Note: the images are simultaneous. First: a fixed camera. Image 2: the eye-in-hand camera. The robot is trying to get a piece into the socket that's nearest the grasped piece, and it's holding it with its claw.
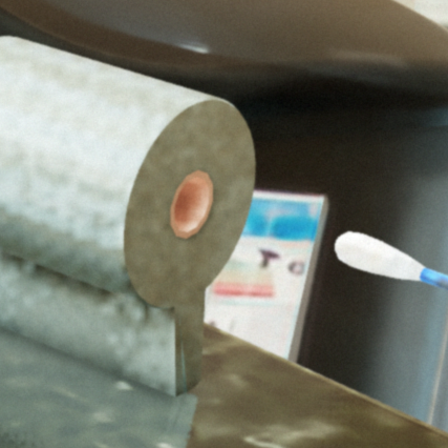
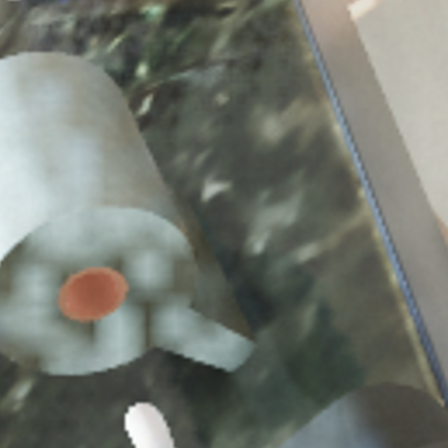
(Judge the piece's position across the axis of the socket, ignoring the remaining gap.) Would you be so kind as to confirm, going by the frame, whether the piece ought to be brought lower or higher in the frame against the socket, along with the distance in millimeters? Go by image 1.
Lower, 1.7 mm
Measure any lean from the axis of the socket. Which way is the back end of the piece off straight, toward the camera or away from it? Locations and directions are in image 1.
Away from the camera, by 4.0°.
